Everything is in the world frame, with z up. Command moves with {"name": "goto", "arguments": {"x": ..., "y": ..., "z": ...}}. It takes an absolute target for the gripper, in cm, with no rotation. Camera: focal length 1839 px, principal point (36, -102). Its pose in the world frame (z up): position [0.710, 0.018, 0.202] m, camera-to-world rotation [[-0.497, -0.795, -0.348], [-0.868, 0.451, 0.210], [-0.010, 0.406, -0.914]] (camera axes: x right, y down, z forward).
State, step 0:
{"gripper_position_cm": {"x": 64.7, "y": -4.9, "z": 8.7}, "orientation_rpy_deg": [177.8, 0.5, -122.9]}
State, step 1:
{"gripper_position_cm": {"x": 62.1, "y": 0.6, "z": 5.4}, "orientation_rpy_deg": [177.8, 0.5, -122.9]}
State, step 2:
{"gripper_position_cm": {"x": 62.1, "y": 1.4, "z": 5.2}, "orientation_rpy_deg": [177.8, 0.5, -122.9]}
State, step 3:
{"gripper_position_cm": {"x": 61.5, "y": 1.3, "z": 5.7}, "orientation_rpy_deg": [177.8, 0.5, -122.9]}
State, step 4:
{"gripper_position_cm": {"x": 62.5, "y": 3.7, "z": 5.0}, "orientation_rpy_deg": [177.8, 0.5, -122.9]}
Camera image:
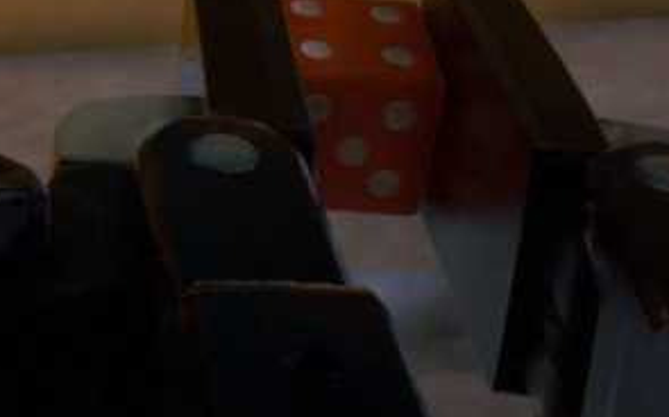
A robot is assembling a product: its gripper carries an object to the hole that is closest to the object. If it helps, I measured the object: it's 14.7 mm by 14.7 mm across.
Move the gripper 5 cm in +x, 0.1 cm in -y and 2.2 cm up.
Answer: {"name": "goto", "arguments": {"x": 67.5, "y": 3.6, "z": 7.2}}

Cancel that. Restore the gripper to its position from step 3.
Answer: {"name": "goto", "arguments": {"x": 61.5, "y": 1.3, "z": 5.7}}
